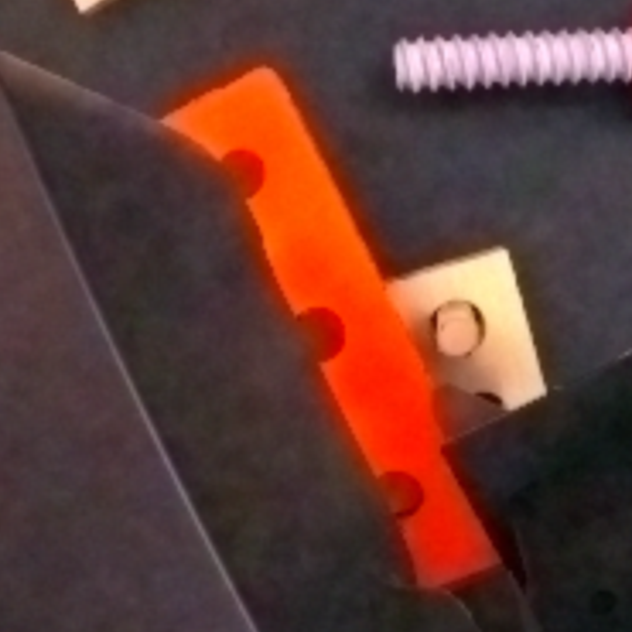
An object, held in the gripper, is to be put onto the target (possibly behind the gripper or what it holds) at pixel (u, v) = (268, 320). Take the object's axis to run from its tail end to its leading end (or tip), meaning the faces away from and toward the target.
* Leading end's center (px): (327, 337)
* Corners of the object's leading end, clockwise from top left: (155, 139), (277, 69), (511, 547), (375, 604)
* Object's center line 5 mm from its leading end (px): (321, 338)
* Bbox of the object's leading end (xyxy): [155, 69, 511, 604]
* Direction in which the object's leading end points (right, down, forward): [0.25, 0.01, 0.97]
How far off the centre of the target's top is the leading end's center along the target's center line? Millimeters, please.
Can't tell exactly when looking along the axis: roughly 12 to 32 mm. A look from the side would help.
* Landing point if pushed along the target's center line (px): (342, 322)
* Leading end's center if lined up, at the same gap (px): (242, 334)
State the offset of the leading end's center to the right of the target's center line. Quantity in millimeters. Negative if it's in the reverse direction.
18
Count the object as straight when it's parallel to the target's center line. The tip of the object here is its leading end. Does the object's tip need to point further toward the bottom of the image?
No
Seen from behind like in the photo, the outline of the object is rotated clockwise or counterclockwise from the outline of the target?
counterclockwise
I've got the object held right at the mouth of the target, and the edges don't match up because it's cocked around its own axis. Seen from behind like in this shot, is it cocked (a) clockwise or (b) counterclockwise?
b
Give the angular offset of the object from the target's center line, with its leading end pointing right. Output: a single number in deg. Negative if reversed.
4
